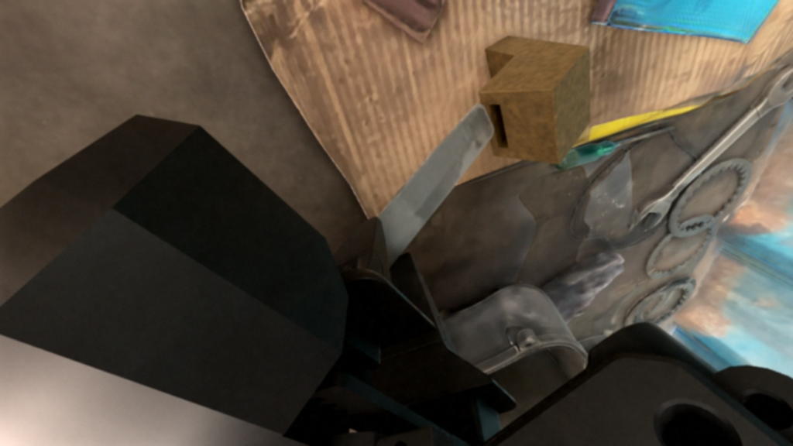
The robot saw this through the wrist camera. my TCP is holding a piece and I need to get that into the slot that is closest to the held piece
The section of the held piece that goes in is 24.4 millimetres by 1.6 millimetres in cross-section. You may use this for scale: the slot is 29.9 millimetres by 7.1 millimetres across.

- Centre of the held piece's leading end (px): [488, 116]
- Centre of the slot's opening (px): [499, 127]
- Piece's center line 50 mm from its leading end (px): [437, 178]
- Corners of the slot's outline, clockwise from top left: [488, 104], [499, 104], [508, 148], [498, 147]
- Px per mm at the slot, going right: 1.7
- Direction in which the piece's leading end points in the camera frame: [0.62, -0.74, 0.25]
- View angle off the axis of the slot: 45.2°
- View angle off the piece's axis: 51.5°
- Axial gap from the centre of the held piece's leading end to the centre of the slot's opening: 4.0 mm
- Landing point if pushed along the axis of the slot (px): [491, 112]
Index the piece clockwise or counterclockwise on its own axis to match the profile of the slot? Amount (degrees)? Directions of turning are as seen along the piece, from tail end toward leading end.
Clockwise, 7.8°
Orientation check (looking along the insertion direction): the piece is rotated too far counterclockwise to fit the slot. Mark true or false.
True
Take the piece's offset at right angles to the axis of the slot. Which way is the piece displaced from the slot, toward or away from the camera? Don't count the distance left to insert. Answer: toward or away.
toward
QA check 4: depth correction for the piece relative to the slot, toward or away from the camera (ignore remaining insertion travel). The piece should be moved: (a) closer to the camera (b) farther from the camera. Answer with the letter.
b
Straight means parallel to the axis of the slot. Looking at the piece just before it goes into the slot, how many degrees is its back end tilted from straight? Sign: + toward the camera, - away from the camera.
-6.4°
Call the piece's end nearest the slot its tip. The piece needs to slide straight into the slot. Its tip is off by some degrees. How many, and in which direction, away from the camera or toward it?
6.4 degrees, toward the camera.
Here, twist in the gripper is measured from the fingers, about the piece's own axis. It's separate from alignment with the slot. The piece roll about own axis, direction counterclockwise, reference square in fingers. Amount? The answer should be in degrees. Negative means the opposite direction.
-0.1
